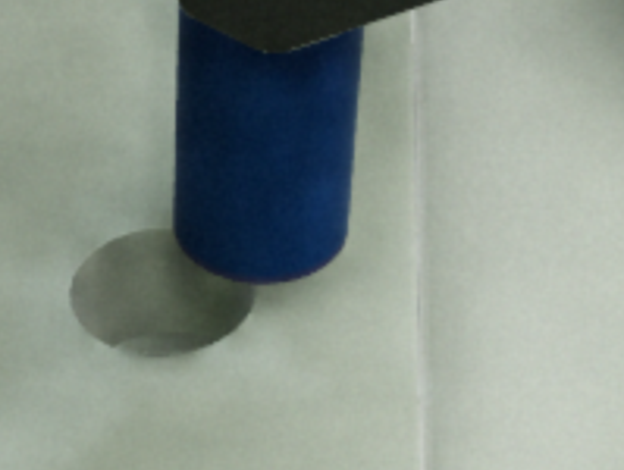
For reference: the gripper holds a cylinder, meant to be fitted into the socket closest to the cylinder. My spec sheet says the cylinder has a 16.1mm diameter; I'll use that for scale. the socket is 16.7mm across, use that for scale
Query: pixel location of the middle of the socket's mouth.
[163, 288]
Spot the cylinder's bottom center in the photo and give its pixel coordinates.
[260, 227]
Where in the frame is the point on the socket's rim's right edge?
[255, 285]
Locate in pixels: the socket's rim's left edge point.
[70, 292]
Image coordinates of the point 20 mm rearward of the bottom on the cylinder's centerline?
[269, 58]
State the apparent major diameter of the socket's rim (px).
184 px
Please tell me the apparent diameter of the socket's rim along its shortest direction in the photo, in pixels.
126 px
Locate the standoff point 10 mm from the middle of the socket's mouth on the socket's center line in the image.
[159, 207]
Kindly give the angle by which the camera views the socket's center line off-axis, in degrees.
47°
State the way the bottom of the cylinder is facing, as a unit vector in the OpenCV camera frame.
[-0.09, 0.80, 0.60]
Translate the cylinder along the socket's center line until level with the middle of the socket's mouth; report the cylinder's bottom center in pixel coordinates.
[261, 263]
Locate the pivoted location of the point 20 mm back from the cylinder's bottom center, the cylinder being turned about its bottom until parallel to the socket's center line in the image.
[259, 57]
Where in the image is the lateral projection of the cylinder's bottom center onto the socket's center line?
[161, 252]
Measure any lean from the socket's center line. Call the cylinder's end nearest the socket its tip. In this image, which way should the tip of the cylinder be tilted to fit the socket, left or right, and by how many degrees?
Right, 3 degrees
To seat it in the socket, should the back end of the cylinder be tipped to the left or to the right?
left
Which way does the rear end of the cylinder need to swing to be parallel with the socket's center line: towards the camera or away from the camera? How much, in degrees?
away, 1°
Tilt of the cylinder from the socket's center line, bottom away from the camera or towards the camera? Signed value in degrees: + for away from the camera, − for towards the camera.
1
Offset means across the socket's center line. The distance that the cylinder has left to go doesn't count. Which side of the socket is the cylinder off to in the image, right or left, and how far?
Right, 9.1 mm
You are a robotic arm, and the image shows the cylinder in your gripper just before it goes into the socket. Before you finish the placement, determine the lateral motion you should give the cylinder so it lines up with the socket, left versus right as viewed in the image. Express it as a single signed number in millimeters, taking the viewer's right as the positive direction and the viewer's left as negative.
-9.1 mm
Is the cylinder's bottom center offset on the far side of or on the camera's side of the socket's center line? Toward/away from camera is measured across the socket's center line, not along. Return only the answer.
far side
